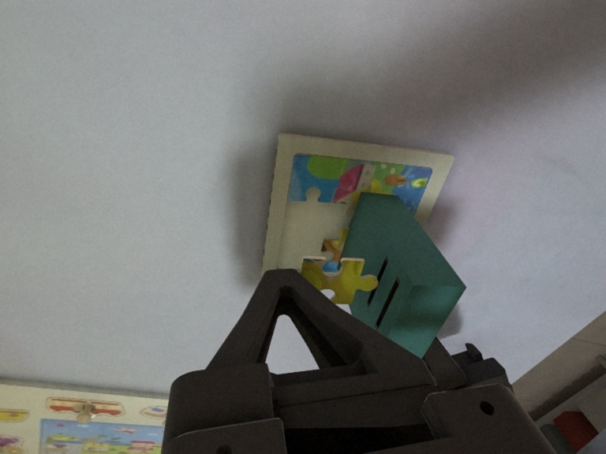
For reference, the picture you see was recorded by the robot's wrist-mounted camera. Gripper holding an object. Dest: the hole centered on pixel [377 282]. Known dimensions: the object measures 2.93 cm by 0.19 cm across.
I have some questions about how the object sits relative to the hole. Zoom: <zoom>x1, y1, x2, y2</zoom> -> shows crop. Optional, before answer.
<zoom>290, 200, 450, 360</zoom>
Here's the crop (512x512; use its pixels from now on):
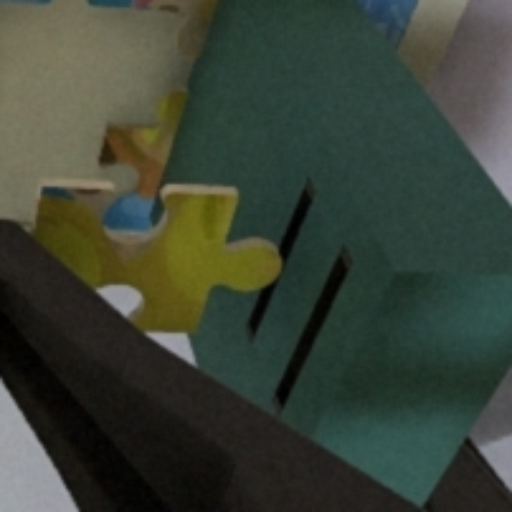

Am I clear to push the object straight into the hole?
Not yet. Swing the object's back end 3° toward the camera, pivoting on its leading end. Move the object 8.4 mm away from the camera. Then push it straight in.
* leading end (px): (279,265)
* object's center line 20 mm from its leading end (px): (154,261)
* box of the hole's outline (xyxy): [248, 186, 312, 336]
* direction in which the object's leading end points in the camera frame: [0.99, 0.06, 0.15]
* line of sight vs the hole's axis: 65°
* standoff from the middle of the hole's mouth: 3.8 mm
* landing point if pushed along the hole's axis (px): (301,266)
